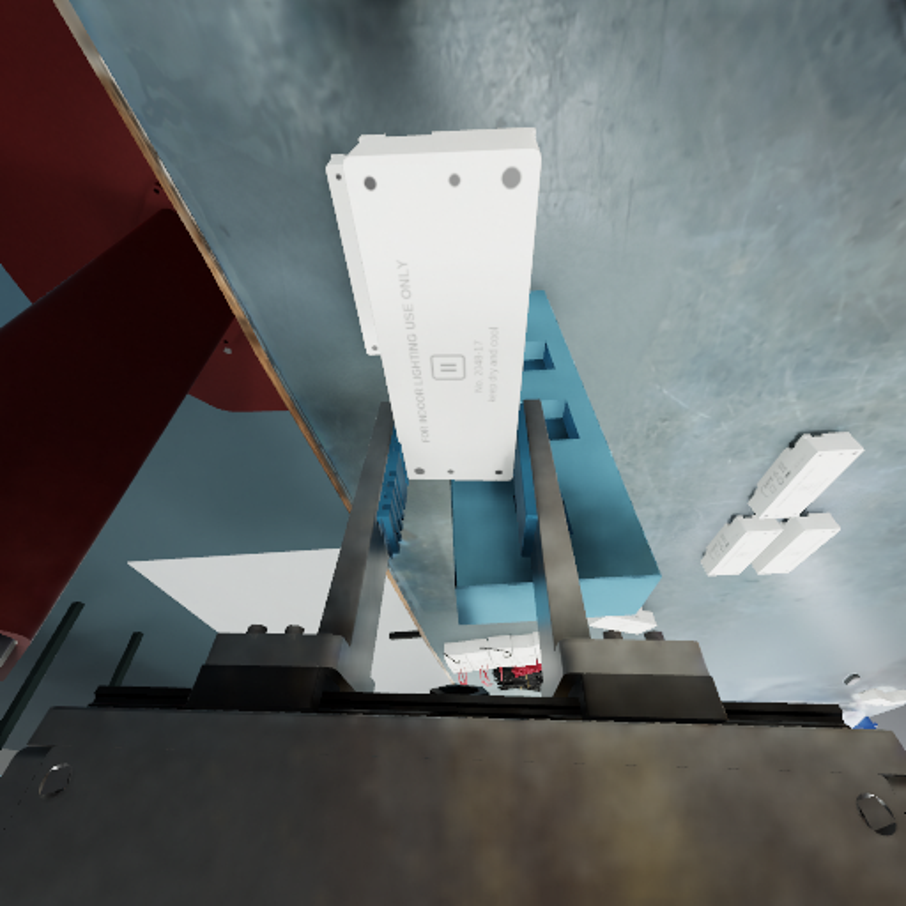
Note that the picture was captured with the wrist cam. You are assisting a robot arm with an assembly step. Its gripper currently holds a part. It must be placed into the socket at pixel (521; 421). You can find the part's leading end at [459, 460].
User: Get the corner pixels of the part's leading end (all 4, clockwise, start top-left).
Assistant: [412, 441], [510, 441], [512, 481], [406, 479]

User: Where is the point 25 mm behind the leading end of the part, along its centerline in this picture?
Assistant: [457, 407]

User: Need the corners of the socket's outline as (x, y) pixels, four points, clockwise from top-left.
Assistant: [467, 405], [566, 399], [580, 438], [471, 445]

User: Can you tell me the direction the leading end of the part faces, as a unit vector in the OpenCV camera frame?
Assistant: [0.05, 0.68, 0.73]

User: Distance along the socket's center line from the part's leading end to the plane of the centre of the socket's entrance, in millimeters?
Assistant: 3.9 mm

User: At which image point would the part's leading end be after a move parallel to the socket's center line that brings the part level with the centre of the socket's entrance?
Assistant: [460, 467]

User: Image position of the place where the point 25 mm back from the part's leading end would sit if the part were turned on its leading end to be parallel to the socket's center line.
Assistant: [457, 408]

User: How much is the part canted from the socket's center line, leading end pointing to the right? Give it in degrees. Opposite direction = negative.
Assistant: -0.1

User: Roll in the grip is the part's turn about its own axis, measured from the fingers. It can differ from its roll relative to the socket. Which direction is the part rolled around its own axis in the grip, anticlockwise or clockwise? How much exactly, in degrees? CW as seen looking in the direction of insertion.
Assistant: 1.4° clockwise

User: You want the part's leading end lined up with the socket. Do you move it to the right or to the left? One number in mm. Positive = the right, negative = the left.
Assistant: +23.1

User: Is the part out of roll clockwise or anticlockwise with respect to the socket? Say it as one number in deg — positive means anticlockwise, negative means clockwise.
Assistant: -5.6

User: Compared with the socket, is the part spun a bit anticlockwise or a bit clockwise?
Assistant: clockwise

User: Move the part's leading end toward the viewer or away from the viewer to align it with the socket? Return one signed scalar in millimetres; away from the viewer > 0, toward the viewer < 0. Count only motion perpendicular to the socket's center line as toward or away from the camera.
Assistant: +25.8

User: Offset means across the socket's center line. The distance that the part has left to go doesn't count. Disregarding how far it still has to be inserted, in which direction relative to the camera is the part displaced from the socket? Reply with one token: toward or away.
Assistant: toward

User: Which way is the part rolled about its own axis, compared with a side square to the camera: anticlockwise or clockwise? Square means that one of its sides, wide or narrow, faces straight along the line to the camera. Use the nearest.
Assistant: Clockwise
